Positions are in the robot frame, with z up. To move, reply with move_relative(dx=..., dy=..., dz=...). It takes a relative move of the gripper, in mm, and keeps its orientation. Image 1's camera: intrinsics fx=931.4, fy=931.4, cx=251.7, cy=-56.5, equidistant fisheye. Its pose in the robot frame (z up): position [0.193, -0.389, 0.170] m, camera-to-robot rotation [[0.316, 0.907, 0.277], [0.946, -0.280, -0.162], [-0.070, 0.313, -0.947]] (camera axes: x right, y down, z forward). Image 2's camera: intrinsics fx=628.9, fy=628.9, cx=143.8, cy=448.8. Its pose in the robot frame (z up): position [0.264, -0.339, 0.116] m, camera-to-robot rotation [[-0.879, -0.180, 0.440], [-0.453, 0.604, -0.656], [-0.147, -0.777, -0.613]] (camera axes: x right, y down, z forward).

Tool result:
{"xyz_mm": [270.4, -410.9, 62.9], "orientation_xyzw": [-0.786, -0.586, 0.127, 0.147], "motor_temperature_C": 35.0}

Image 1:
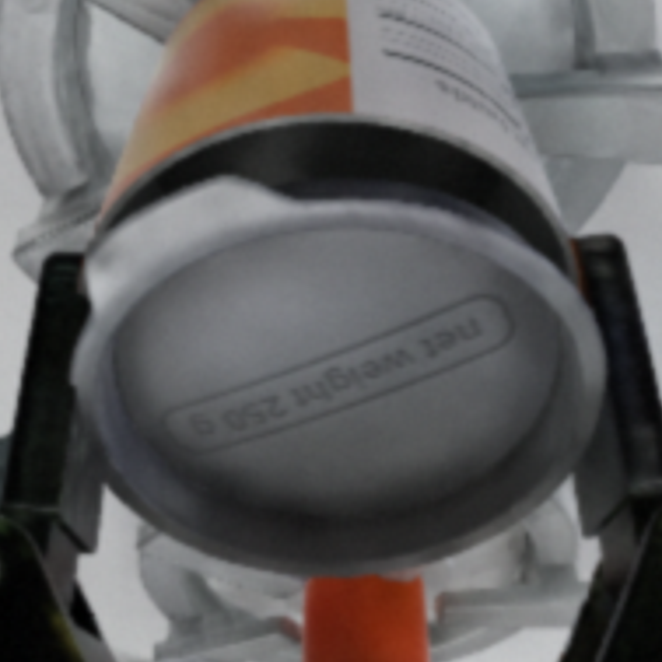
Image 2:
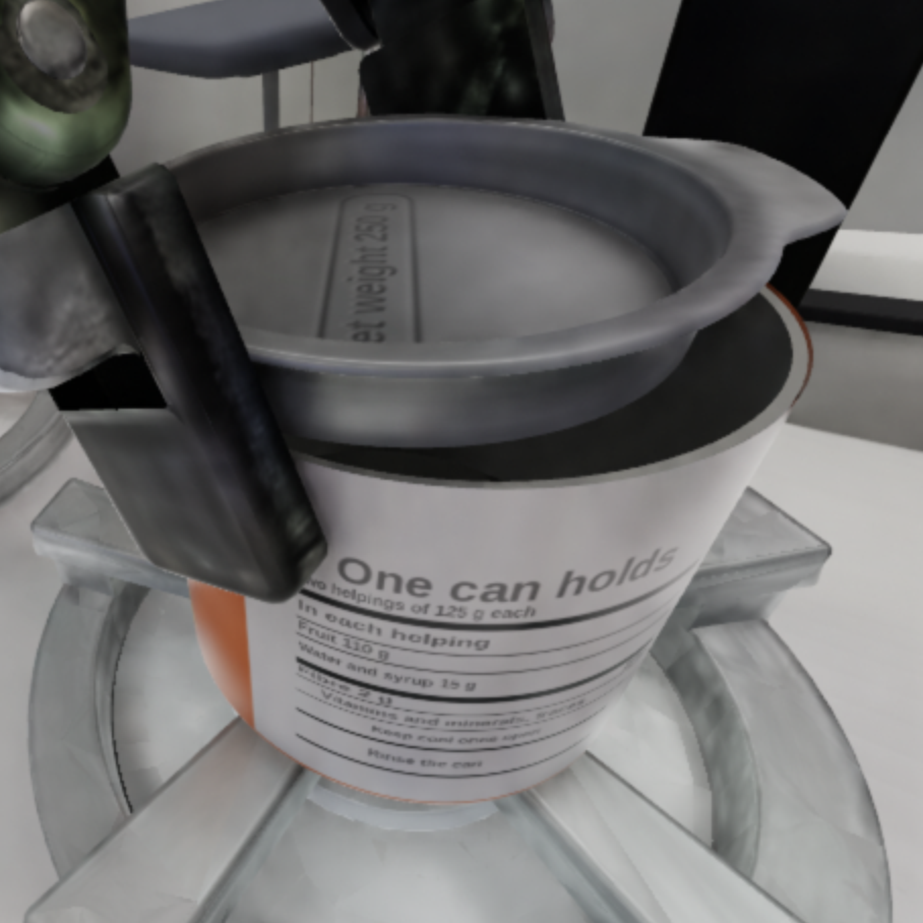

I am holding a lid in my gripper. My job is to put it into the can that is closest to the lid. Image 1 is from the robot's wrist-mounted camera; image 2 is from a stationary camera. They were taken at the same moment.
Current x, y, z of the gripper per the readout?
[270.4, -410.9, 62.9]
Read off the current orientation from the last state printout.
[-0.786, -0.586, 0.127, 0.147]
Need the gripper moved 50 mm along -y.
move_relative(dx=0.0, dy=-50.0, dz=0.0)
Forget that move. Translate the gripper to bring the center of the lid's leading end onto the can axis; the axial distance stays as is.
move_relative(dx=-6.3, dy=0.6, dz=0.0)
